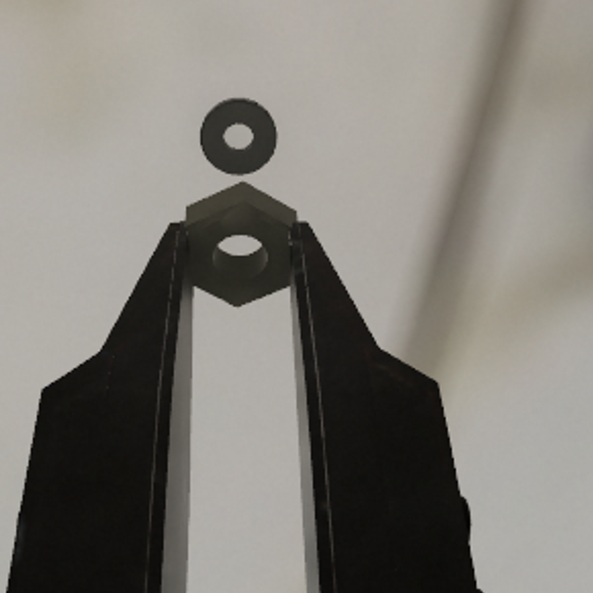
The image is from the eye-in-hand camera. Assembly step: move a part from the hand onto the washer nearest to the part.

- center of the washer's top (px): (238, 138)
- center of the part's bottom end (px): (239, 231)
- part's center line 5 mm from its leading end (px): (240, 253)
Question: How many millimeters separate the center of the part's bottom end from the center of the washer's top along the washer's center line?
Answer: Can't tell exactly when looking along the axis: roughly 26 to 41 mm. A look from the side would settle it.
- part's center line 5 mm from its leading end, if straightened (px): (240, 244)
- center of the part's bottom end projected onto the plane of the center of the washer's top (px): (238, 164)
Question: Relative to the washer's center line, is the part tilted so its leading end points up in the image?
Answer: yes
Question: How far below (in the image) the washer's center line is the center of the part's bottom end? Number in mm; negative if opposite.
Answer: 4.5
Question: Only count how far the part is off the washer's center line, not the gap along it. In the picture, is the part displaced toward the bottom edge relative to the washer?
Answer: Yes
